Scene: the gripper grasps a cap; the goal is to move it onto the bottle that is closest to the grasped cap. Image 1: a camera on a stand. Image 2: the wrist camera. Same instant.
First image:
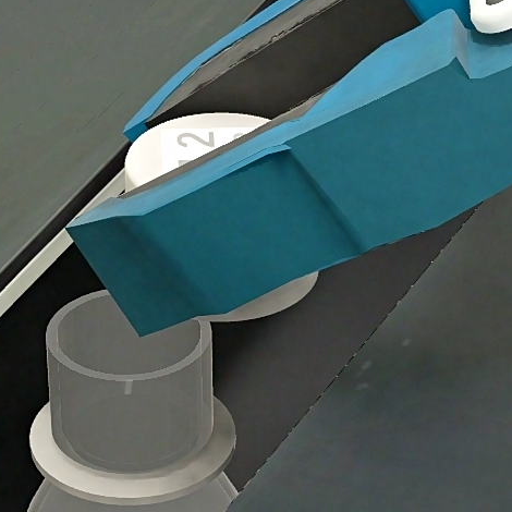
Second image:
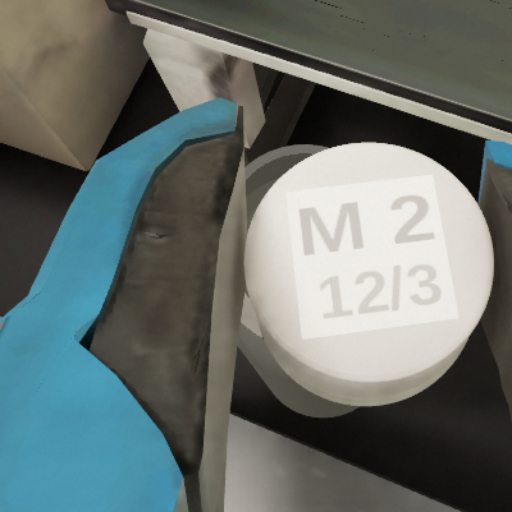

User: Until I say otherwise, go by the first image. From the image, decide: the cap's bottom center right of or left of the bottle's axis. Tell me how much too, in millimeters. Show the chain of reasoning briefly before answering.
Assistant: Bottom at (220,267), bottle at (128,332)
Gap along the axis ≈ 9.1 mm
Pushed straight on, it lands at (221,302)
Its miss has a component of 93.7 px right
Scale that way ≈ 4.7 px/mm
Offset = 93.7 / 4.7 = 19.9 mm
=> Right, 19.9 mm
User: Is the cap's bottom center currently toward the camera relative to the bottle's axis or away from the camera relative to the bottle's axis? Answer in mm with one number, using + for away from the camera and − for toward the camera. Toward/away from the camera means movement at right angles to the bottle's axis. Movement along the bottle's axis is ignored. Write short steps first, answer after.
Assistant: The first image: bottom at (220,267), bottle at (128,332)
The second image: bottom at (365,294), bottle at (303,219)
Let g be the gap along the axis, d the offset away from the first image's camera, and s the offset to the right in the first image
s ≈ 19.9 mm
In the first image it looks 13.2 mm out along the axis: 0.82 g + 0.57 d - 0.01 s = 13.2
In the second image it looks 9.4 mm across the axis (right is positive): 1.0 d - 0.05 s = 9.4
Solving: g = 9.1 mm, d = 10.4 mm
=> 10.4
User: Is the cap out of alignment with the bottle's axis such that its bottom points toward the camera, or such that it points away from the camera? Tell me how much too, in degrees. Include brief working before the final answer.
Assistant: If it were straight, the cap would be seen about 57° from end-on
It's seen about 57° from end-on
Its top leans 57 - 57 = 0°
=> 0°
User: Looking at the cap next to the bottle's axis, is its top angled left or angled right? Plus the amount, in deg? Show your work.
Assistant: Bottom at (220,267)
10 mm back along its center line: (220,227)
If it were straight, that would be at (220,227)
The difference has a component of 0.5 px right
At about 4.76 px/mm, that's 0.5 / 4.76 = 0.1 mm
Its top leans asin(0.1 / 10) = 1° that way, so its bottom points left
=> Right, 1°
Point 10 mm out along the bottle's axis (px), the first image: (127,293)
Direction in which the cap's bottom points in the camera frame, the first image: [0.03, 0.85, 0.52]
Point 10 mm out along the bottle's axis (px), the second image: (300,202)
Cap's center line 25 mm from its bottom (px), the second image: (369,257)
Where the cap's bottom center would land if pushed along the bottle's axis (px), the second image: (364,305)
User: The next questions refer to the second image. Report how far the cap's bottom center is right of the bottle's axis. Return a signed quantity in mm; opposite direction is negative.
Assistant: 11.5
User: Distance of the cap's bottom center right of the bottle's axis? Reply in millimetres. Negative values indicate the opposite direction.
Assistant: 11.5
